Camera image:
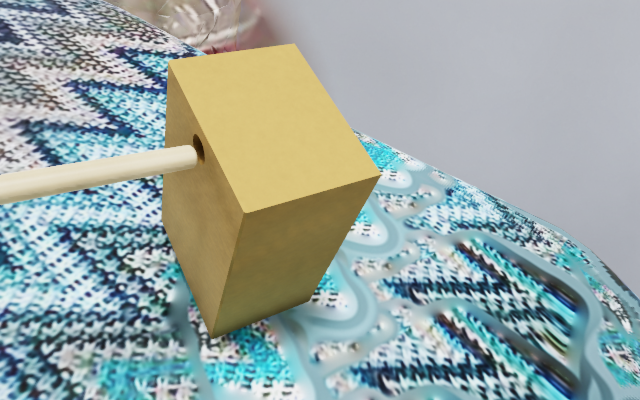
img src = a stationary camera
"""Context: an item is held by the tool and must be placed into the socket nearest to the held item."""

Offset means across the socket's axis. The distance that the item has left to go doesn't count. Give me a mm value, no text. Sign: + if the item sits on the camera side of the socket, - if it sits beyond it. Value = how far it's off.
4.3
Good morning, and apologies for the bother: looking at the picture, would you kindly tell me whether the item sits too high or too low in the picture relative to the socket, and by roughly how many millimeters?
Too low, by 1.3 mm
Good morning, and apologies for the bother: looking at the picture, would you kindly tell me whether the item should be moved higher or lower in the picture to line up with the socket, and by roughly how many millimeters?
Higher, by 1.3 mm
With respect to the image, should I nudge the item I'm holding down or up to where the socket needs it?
up
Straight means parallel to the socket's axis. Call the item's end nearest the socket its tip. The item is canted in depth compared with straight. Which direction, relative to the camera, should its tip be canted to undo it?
Toward the camera
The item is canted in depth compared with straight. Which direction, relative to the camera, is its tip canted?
Away from the camera
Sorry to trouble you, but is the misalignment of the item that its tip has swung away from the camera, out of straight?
Yes
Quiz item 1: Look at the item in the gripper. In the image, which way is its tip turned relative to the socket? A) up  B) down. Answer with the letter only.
B
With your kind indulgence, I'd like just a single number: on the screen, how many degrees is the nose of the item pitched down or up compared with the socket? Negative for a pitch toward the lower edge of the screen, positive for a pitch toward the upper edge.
-2°
